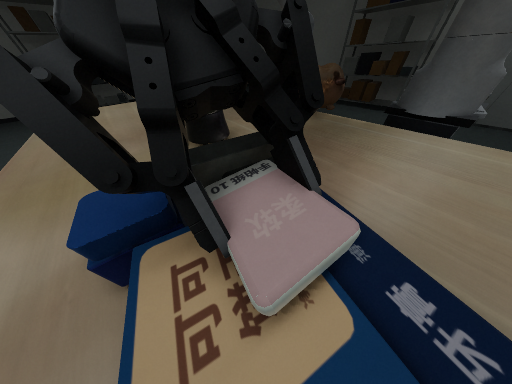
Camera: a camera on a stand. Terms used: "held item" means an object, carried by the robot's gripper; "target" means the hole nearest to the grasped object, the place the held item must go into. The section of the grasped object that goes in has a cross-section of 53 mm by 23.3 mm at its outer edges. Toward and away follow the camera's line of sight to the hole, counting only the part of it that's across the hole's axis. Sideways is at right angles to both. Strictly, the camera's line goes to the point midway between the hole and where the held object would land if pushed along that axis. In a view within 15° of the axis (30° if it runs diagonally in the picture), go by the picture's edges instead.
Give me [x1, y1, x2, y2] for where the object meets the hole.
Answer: [120, 80, 360, 320]
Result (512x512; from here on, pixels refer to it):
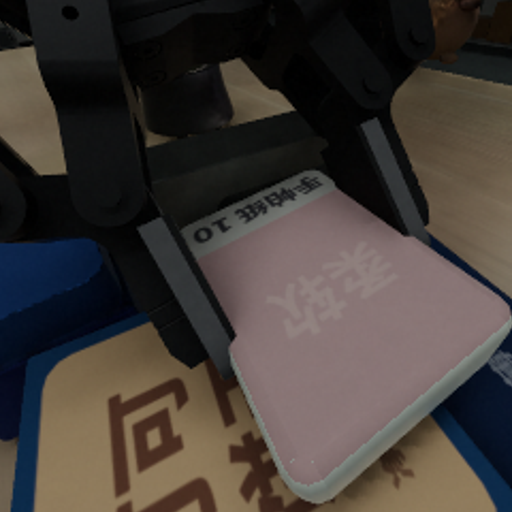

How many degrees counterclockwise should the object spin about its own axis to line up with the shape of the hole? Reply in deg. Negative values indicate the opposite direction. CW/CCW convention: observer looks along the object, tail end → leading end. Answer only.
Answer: -7

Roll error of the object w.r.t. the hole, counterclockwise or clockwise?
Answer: Counterclockwise

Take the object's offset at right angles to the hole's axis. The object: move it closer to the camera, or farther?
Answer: Farther

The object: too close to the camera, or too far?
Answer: Too close

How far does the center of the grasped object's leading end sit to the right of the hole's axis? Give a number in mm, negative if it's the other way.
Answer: -13

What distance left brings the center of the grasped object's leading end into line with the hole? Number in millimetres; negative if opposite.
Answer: -13

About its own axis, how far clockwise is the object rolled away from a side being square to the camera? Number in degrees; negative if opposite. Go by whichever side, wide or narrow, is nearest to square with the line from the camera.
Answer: 16
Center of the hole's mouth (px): [289, 204]
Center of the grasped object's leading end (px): [254, 217]
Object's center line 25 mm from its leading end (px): [290, 262]
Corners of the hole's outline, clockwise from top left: [214, 200], [349, 155], [344, 207], [227, 254]
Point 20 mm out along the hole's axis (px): [318, 233]
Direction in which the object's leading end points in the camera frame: [-0.50, -0.58, 0.64]
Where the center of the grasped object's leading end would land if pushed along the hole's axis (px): [251, 213]
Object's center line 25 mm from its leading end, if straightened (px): [290, 261]
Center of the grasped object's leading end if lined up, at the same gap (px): [293, 208]
